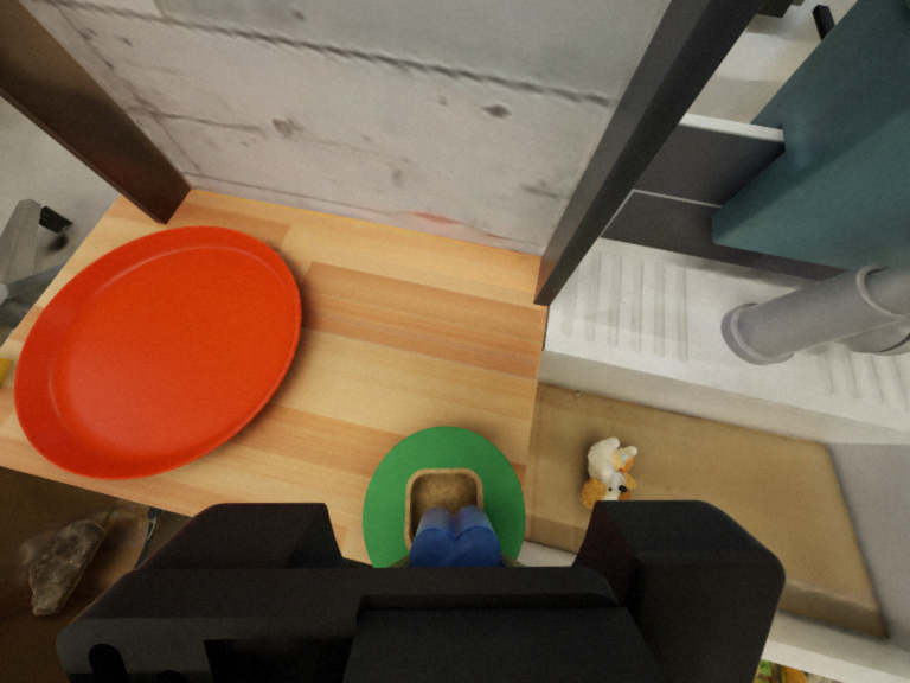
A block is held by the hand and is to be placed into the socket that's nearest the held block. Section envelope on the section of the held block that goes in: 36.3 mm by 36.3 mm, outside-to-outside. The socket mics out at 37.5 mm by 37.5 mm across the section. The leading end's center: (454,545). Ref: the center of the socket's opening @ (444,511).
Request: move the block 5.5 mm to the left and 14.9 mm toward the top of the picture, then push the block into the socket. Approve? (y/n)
Yes. It's already straight, so go ahead.
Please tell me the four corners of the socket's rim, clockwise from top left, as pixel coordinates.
(411,473), (477,472), (480,551), (408,552)
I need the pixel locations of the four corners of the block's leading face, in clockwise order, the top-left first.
(419,507), (487,504), (492,587), (418,590)
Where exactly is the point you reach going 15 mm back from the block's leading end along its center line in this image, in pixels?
(455,557)
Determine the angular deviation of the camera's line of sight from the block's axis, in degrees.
16.5
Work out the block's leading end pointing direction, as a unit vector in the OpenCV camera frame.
[-0.01, 0.33, 0.94]
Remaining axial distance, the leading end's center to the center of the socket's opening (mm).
Can't tell exactly when looking along the axis: roughly 0 to 18 mm. A look from the side would help.
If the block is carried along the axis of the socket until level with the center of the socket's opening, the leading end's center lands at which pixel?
(454,543)
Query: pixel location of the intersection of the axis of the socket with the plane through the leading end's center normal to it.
(444,512)
